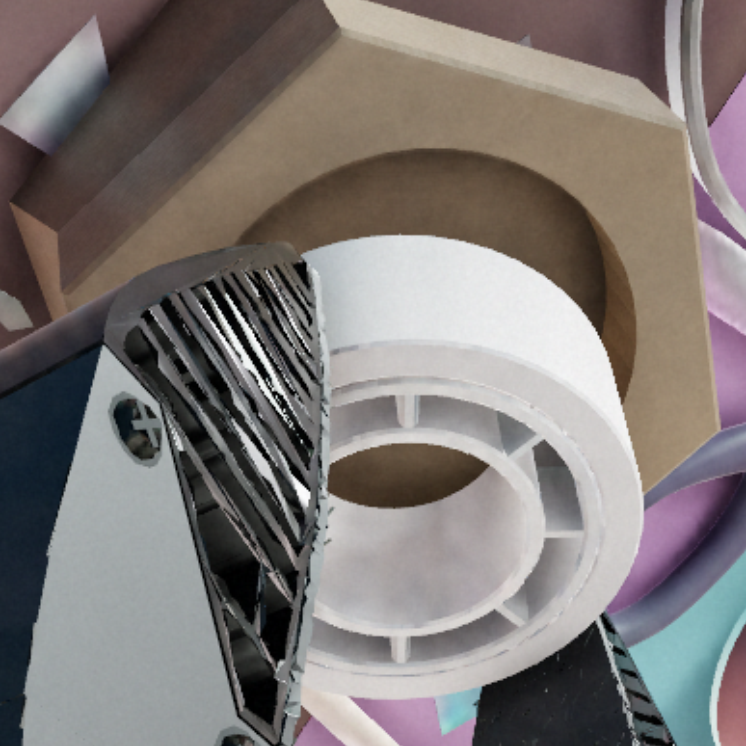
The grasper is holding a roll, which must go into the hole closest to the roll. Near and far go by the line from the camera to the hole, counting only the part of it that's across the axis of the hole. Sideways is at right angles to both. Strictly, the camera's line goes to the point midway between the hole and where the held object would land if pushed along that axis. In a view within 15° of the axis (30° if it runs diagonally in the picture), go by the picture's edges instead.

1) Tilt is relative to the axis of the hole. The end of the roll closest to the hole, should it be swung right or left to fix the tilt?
It should be swung left.

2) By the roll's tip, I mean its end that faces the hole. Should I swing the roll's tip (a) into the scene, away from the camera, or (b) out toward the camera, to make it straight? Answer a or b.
a

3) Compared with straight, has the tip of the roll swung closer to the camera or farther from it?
closer

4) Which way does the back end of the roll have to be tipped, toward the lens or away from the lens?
Toward the lens

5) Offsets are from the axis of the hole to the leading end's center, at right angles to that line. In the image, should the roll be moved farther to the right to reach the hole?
Yes

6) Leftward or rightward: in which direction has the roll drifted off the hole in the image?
Leftward

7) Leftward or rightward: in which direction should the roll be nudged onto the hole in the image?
Rightward
